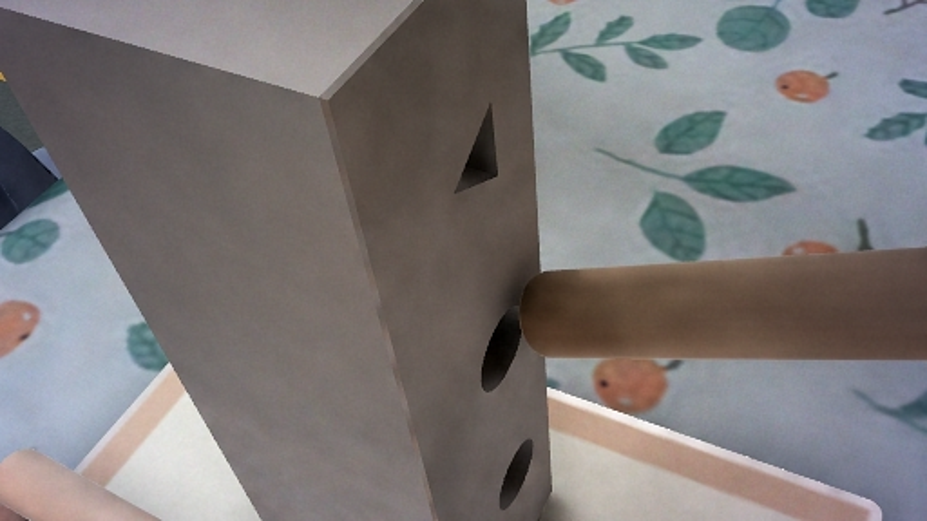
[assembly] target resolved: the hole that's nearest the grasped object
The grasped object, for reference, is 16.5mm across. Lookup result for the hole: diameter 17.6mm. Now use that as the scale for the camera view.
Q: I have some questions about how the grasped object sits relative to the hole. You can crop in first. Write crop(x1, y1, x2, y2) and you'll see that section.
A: crop(430, 41, 910, 521)
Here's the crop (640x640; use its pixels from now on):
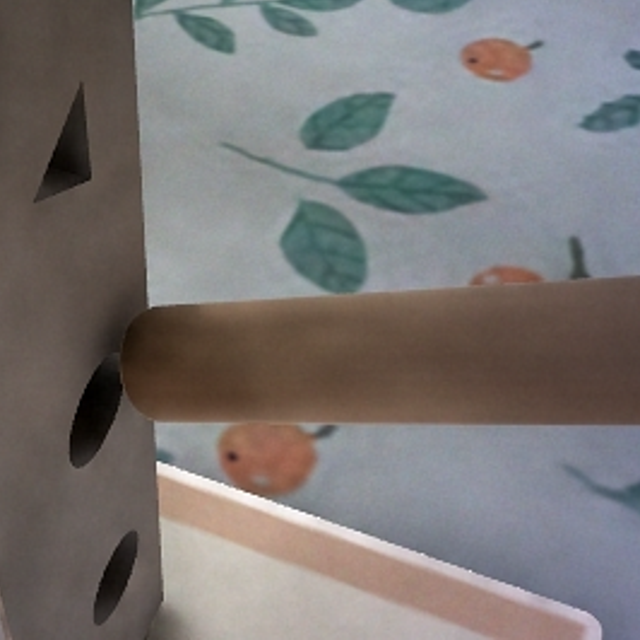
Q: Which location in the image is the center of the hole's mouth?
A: (97,410)
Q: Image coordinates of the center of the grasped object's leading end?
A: (136,364)
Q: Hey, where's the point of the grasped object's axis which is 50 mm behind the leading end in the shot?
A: (486,355)
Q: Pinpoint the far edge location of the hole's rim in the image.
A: (115,415)
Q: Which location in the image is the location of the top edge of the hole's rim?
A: (118,352)
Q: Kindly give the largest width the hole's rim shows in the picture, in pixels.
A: 123 px
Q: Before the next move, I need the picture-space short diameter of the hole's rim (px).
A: 39 px
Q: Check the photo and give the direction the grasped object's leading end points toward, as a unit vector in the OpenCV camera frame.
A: [-0.79, 0.06, 0.61]
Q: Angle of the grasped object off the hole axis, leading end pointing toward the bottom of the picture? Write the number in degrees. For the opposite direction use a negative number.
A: 17
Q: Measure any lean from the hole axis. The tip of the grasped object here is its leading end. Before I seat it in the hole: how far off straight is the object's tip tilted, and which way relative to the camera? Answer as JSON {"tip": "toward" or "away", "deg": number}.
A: {"tip": "away", "deg": 18}
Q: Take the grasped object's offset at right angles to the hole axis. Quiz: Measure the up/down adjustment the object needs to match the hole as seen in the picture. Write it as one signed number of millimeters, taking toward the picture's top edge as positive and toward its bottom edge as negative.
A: -8 mm
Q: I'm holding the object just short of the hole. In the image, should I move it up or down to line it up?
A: down
